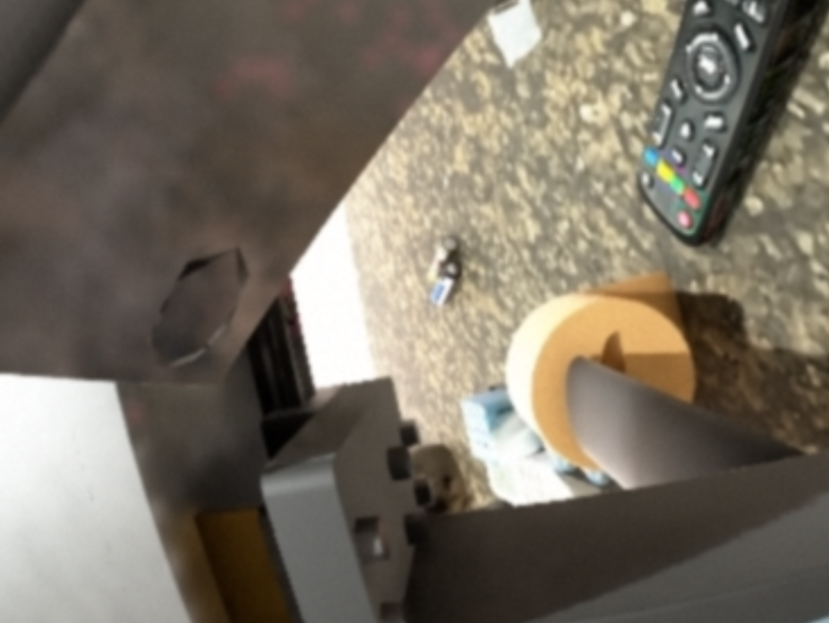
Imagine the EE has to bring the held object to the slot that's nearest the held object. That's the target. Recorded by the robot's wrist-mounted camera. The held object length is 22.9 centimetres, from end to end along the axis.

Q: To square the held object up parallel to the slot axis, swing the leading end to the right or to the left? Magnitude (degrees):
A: Left, 1°
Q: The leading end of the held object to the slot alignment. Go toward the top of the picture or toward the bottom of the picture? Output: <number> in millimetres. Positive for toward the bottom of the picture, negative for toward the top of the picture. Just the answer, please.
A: -7.2
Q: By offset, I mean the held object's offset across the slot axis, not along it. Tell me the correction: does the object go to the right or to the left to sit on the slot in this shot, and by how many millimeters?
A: To the right, 14.6 millimeters
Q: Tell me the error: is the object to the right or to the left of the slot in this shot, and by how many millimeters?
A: To the left, 14.6 millimeters
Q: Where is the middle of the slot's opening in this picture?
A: [615, 387]
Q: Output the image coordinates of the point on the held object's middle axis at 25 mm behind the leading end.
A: [599, 426]
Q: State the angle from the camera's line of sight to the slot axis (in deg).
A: 22°
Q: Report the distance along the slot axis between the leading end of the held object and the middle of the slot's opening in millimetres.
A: 2.3 mm
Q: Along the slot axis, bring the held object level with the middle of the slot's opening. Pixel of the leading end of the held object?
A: [576, 408]
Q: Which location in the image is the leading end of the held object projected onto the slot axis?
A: [617, 388]
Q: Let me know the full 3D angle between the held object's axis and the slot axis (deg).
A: 1°
